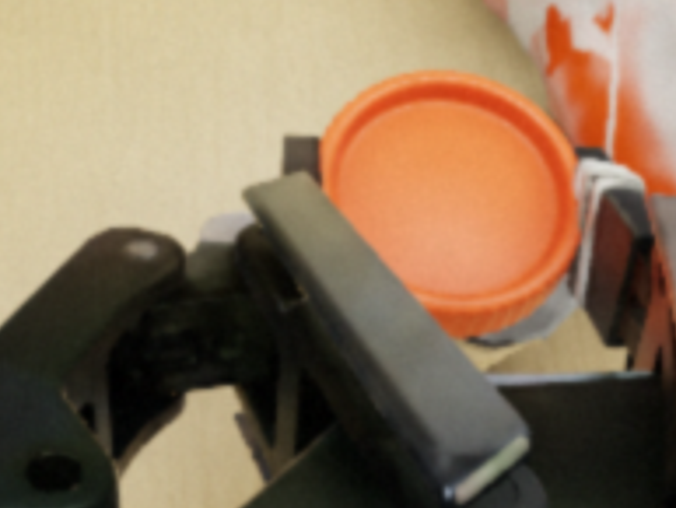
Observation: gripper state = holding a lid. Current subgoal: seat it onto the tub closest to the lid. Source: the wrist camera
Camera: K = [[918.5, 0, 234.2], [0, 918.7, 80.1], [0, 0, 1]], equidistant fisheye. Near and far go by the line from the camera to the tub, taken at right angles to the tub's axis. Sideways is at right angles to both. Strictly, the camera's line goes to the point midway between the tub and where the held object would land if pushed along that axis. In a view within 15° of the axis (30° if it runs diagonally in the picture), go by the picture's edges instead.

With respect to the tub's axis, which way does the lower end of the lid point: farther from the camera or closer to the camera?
Closer
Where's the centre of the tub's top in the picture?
[493, 241]
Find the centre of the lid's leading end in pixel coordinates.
[443, 208]
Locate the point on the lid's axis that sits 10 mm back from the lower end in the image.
[453, 182]
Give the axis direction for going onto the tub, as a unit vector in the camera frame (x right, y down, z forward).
[0.05, 0.49, 0.87]
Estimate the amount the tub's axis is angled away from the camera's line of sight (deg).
23 degrees
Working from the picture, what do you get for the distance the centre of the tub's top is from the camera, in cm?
19.1 cm
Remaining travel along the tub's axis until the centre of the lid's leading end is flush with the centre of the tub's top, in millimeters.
17.4 mm
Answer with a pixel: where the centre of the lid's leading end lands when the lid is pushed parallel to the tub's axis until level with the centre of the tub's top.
[429, 240]
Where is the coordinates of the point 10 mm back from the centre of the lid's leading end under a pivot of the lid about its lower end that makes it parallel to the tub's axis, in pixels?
[452, 188]
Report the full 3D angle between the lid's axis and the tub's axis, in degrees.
7 degrees
